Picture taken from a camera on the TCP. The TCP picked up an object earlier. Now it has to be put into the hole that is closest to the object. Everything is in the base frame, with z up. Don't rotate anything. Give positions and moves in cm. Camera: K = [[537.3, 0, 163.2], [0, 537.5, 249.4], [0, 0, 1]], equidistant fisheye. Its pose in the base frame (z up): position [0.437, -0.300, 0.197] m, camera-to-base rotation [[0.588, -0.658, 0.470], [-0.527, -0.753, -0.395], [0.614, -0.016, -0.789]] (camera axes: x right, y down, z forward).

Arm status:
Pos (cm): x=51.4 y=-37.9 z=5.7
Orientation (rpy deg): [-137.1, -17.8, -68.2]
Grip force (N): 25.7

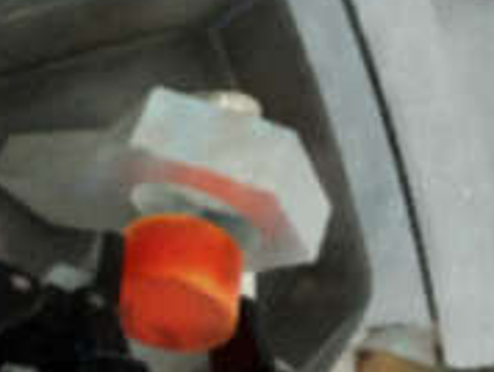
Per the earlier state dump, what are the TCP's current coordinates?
x=51.4 y=-37.9 z=5.7
